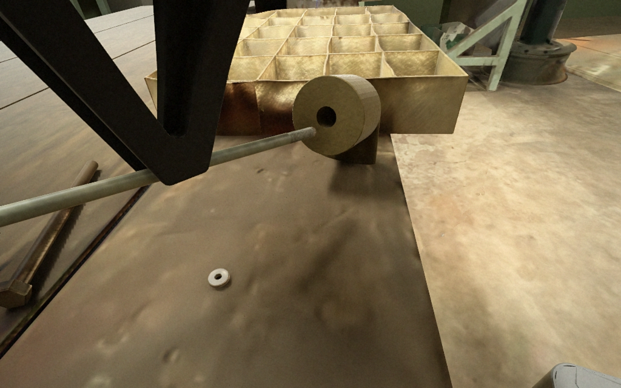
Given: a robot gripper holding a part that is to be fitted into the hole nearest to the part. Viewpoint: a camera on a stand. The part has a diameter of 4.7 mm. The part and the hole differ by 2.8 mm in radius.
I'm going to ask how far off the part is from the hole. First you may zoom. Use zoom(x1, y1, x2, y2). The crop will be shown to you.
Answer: zoom(270, 70, 370, 170)
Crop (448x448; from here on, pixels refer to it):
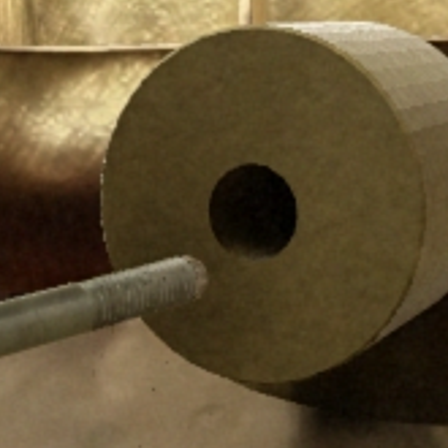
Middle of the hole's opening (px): x=252, y=213
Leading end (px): x=199, y=275
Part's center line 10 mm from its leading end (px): x=125, y=295
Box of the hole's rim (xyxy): [208, 163, 297, 261]
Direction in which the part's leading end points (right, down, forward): [0.72, -0.32, 0.62]
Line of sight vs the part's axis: 47.3°
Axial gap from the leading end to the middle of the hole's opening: 13 mm
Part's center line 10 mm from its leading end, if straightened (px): x=155, y=293
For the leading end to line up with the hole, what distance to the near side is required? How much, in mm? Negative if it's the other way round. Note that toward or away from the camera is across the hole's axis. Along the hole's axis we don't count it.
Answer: 2
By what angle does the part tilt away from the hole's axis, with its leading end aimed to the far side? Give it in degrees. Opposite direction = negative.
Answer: -20.6
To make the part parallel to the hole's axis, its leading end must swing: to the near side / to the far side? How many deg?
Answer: 20.6° to the far side
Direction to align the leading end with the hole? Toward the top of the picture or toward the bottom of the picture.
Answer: Up
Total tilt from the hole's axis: 21.0°
